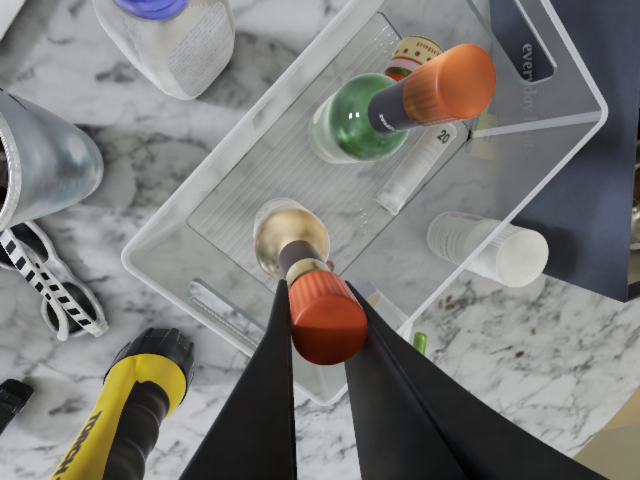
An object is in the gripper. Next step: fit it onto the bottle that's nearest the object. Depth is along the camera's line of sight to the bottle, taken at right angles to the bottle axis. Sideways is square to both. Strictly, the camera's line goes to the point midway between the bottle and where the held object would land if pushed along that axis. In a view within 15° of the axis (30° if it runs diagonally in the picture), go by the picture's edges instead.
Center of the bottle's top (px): [314, 292]
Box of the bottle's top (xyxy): [289, 268, 338, 315]
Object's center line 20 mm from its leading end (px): [330, 329]
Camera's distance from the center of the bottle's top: 12.7 cm
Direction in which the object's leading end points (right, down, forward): [-0.18, -0.22, 0.96]
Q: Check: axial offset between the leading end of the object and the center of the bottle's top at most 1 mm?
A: No
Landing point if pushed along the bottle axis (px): [312, 288]
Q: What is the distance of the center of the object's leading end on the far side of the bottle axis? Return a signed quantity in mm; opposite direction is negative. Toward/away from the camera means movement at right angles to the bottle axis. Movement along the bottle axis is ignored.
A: -2.2
